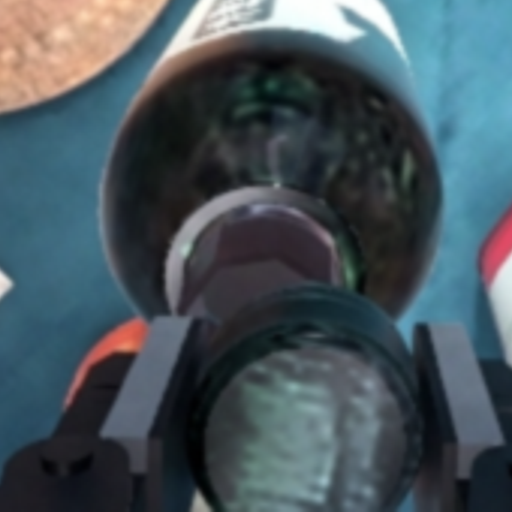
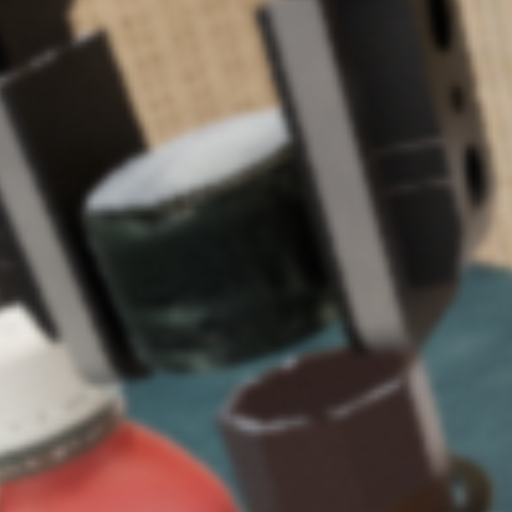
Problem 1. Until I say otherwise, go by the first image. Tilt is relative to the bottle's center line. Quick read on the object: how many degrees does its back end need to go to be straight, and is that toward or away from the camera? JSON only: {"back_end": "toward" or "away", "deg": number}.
{"back_end": "away", "deg": 7}
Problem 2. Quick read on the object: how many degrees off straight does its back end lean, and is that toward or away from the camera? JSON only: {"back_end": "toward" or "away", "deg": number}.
{"back_end": "toward", "deg": 7}
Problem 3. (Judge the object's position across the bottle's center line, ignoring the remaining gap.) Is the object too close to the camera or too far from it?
Too far
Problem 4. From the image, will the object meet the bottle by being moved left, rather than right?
Yes
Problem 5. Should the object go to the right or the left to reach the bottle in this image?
The left
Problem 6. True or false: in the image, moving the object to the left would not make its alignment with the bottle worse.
True
